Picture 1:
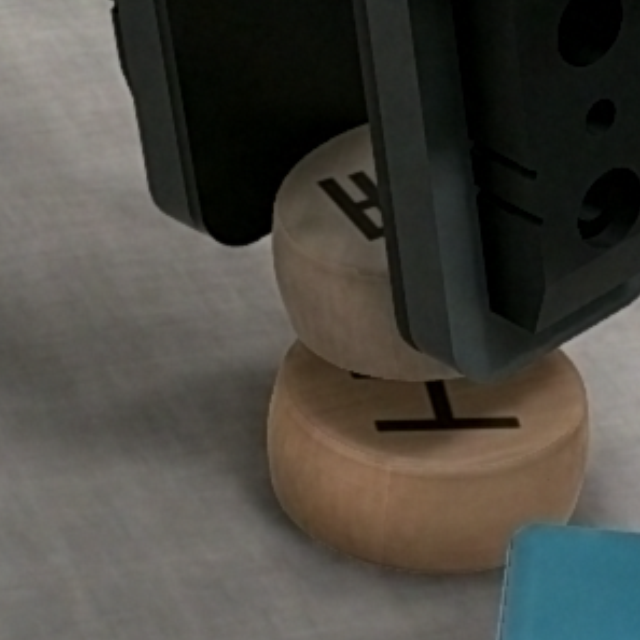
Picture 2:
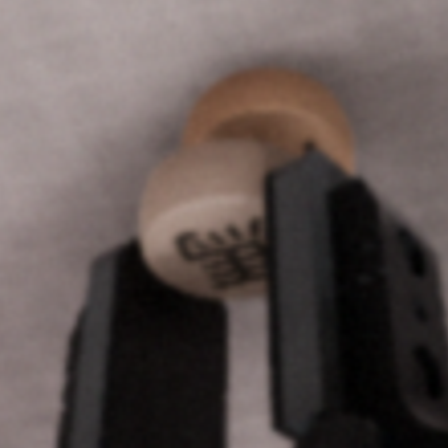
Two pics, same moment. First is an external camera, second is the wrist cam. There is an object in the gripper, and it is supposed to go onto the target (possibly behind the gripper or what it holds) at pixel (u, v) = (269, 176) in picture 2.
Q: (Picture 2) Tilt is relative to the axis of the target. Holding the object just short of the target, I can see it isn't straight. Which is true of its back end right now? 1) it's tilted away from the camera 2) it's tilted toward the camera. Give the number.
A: 1
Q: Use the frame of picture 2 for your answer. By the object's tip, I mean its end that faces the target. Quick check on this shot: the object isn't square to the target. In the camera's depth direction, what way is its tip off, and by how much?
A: Toward the camera, 11°
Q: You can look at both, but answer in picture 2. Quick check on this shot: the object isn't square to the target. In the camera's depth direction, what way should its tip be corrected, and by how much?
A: Away from the camera, 11°
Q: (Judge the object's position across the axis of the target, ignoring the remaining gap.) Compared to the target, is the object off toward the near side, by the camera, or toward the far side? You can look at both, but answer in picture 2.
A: Toward the near side, 0.7 mm.
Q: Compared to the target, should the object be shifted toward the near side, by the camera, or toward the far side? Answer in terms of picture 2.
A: Toward the far side, 0.7 mm.
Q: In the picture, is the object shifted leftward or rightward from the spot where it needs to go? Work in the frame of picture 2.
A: It's shifted leftward.
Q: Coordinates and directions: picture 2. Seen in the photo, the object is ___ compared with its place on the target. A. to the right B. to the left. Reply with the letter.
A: B
